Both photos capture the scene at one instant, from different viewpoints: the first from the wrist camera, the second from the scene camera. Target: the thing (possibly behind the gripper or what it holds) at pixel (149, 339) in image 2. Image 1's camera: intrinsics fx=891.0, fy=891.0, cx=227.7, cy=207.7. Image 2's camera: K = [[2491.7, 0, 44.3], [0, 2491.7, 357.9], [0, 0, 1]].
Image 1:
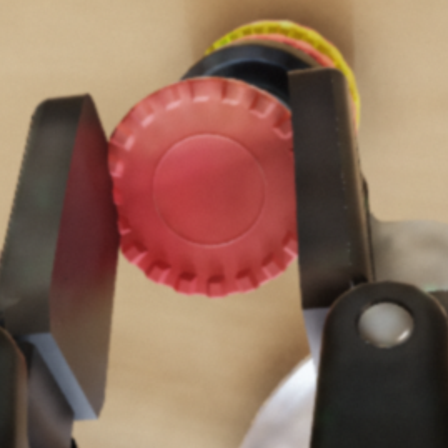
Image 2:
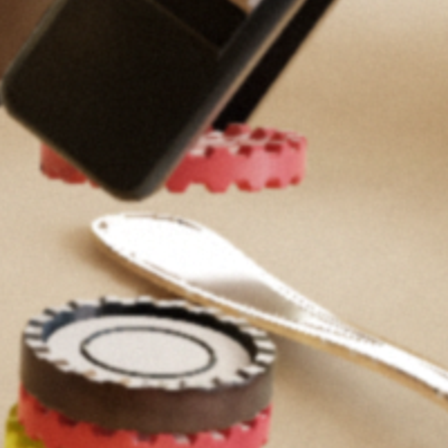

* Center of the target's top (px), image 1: (251, 138)
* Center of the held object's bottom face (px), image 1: (212, 185)
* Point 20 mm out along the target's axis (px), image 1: (221, 172)
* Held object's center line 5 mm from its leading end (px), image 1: (207, 191)
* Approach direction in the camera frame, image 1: [0.24, -0.32, 0.91]
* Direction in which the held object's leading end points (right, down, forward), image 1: [0.10, -0.22, 0.97]
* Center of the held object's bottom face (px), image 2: (172, 176)
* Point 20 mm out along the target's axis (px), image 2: (162, 185)
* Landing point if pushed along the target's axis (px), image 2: (157, 344)
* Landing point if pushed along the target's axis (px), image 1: (245, 146)
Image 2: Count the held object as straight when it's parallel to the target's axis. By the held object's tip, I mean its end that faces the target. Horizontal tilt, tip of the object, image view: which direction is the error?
Right
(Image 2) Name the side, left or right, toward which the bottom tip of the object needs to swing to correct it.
left
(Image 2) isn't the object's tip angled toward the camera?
yes
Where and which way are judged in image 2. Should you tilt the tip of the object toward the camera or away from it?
away
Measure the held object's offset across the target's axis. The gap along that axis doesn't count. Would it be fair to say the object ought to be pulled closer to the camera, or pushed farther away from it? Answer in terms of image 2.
pushed
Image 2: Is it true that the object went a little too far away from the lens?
No
